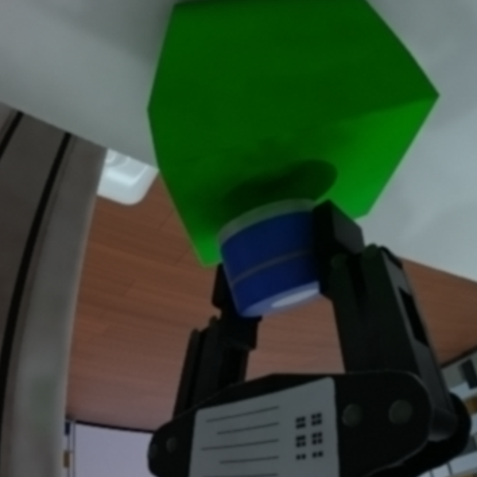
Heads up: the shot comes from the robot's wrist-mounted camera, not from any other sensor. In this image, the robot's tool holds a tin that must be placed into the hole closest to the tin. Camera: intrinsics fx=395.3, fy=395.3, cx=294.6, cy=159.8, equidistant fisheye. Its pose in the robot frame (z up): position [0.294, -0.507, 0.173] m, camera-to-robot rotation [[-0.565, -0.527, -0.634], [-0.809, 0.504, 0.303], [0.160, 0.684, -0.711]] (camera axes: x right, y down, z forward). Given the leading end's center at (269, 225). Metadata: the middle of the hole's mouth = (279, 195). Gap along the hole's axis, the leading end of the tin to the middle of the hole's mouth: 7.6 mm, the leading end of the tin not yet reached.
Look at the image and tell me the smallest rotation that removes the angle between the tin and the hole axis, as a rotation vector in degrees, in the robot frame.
[1, -1, 0]
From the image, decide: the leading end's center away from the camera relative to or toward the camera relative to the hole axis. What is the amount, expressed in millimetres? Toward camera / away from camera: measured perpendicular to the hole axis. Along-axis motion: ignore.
Away, 3.8 mm
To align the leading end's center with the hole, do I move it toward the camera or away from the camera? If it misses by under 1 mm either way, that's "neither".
Toward
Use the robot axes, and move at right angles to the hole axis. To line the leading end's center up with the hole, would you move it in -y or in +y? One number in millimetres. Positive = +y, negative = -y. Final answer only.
-7.8
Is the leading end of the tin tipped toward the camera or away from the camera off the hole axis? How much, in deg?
Away, 1 deg
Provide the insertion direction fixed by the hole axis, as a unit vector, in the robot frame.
[0.34, 0.00, -0.94]
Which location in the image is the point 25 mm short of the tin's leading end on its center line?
(292, 292)
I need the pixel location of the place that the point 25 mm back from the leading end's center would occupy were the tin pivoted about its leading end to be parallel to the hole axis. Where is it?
(293, 292)
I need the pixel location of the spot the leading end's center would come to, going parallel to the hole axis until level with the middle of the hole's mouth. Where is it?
(262, 206)
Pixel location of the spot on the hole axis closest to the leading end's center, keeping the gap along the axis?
(286, 214)
